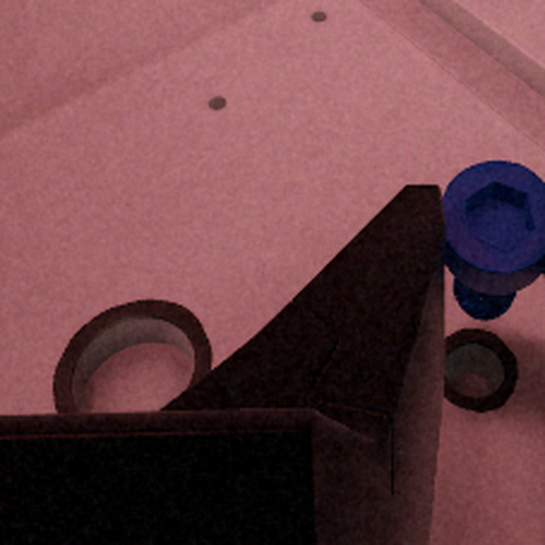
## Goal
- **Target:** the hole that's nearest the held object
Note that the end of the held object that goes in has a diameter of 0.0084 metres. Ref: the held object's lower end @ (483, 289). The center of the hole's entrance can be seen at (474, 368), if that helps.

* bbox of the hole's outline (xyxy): [445, 341, 504, 397]
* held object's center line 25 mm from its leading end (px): (497, 225)
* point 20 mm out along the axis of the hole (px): (487, 292)
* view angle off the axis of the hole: 29°
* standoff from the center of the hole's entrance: 19.9 mm
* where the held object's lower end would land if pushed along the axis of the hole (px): (471, 365)
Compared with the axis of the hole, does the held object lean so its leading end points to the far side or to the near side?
far side
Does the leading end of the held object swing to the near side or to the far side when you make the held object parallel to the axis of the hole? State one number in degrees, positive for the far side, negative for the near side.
-17
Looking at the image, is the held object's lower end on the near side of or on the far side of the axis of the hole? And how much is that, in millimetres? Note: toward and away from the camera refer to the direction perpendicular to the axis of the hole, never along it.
far side, 0.5 mm
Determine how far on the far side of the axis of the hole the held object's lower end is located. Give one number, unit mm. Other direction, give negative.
0.5
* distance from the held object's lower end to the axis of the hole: 0.7 mm
